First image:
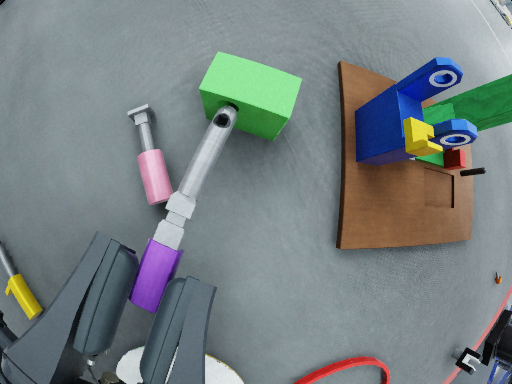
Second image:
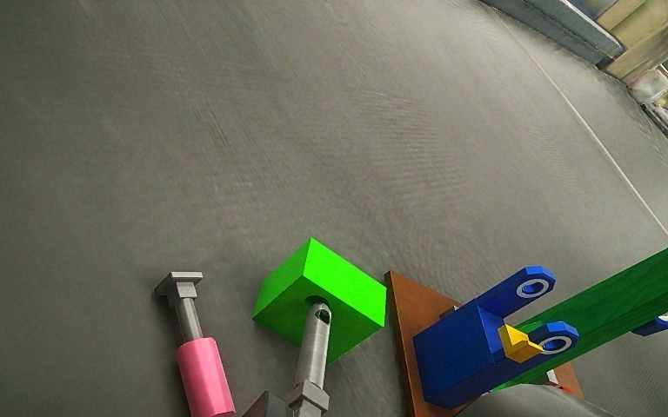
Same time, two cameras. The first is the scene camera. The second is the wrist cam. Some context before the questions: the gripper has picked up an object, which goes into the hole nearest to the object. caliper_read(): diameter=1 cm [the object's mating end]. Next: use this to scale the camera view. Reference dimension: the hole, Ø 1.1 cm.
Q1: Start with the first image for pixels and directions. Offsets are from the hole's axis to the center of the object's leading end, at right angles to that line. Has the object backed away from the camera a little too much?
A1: No
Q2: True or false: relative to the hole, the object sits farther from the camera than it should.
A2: False
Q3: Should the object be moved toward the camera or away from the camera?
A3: away from the camera
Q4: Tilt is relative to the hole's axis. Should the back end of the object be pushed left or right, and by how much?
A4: Right, 5°
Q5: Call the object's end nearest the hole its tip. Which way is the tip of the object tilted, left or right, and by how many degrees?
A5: Right, 5 degrees
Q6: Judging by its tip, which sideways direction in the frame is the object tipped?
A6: Right
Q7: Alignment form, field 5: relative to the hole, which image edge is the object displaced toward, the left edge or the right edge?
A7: Right edge
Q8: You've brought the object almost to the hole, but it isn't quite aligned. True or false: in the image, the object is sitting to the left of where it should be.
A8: False
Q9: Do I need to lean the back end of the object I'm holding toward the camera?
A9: No.
